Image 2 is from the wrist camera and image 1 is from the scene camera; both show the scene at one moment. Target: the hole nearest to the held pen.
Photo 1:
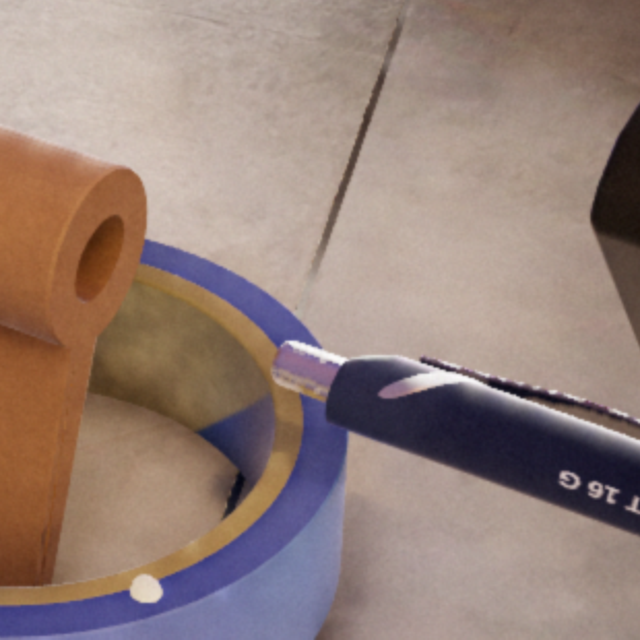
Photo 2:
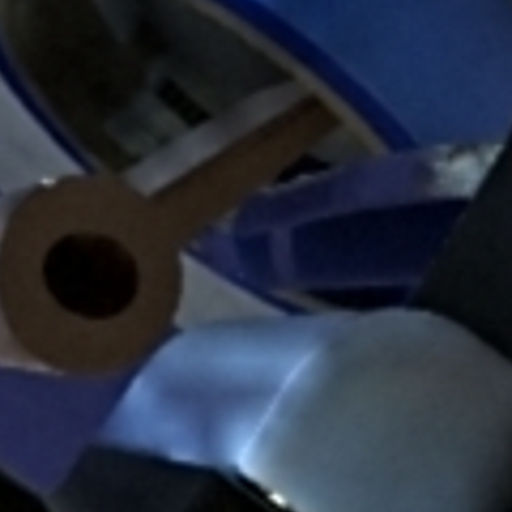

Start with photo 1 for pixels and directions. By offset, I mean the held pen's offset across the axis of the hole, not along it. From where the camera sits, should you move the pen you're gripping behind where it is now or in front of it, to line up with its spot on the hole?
In front

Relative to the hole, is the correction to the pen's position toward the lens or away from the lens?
Toward the lens

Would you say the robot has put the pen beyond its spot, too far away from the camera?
Yes

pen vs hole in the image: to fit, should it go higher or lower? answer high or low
high

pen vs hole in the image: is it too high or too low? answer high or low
low
